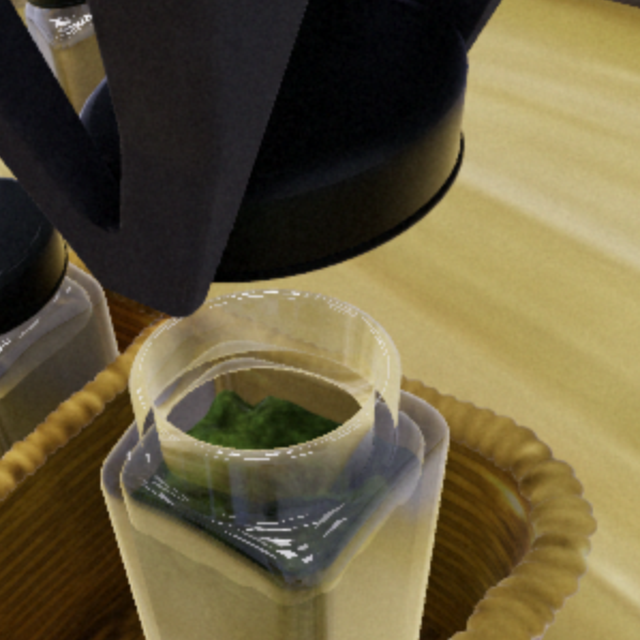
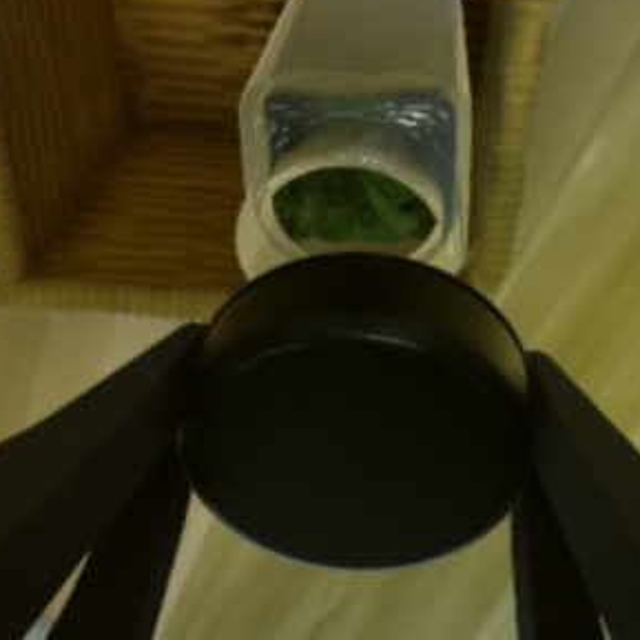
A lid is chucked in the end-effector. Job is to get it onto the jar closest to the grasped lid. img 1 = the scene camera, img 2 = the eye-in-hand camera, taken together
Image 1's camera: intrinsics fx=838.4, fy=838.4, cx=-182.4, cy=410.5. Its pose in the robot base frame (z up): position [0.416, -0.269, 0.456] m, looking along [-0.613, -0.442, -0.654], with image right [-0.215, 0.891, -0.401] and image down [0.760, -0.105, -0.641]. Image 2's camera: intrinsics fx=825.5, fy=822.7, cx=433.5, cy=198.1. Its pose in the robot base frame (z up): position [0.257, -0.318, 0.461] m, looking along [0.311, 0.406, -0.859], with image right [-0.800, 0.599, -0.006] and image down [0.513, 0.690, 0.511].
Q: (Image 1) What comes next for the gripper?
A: Shift the lid 2.3 mm left and 5.0 mm closer to the camera. Then slide it straight on.
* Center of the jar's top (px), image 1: x=254, y=366
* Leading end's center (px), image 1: x=257, y=172
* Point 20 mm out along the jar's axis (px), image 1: x=246, y=270
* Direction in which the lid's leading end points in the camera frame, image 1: [0.40, 0.64, 0.65]
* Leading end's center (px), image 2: x=364, y=385
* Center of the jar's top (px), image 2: x=347, y=252
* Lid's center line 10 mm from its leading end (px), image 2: x=357, y=443
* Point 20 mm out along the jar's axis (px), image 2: x=334, y=329
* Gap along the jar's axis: 32.5 mm
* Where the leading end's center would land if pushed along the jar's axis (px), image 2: x=379, y=247
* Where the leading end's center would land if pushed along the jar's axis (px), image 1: x=269, y=342

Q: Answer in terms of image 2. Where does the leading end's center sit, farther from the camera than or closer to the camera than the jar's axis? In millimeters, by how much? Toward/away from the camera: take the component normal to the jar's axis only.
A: Closer, 1.8 mm

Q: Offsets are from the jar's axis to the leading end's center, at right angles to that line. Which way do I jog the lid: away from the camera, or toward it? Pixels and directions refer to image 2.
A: away
